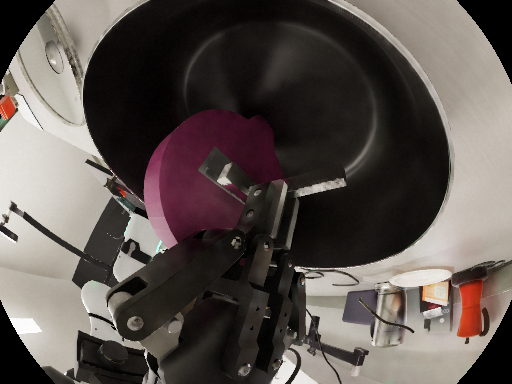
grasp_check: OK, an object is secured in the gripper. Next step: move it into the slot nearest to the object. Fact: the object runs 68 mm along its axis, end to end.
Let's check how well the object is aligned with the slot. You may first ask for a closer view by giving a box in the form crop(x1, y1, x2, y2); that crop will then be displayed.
crop(150, 70, 400, 320)
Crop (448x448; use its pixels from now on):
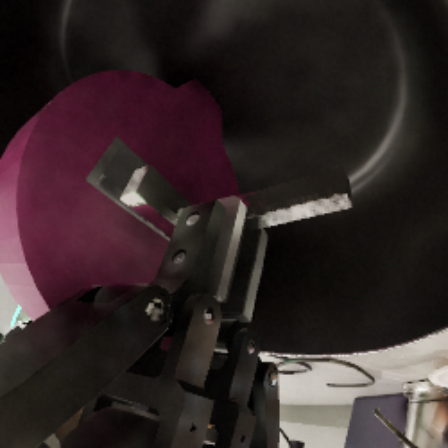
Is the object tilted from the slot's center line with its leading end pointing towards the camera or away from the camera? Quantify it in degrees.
Towards, 6°
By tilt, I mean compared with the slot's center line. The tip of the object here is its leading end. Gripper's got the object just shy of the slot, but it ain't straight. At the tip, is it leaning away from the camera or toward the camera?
Toward
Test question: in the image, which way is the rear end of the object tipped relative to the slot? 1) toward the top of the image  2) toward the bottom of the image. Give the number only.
1
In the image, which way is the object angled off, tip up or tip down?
Tip down
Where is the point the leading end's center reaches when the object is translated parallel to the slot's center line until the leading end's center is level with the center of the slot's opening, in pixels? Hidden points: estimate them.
(166, 228)
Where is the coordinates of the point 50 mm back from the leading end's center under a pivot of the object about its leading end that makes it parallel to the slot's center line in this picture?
(292, 209)
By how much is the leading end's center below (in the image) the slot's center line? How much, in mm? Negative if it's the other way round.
7
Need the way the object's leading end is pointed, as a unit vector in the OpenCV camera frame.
[-0.79, 0.24, 0.56]
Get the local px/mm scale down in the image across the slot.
2.5
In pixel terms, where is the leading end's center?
(175, 227)
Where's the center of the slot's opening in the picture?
(163, 210)
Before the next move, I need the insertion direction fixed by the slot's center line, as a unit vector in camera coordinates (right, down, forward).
[-0.75, 0.13, 0.65]
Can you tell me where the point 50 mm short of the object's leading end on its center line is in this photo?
(294, 192)
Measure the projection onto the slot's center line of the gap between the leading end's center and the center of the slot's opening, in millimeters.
5 mm
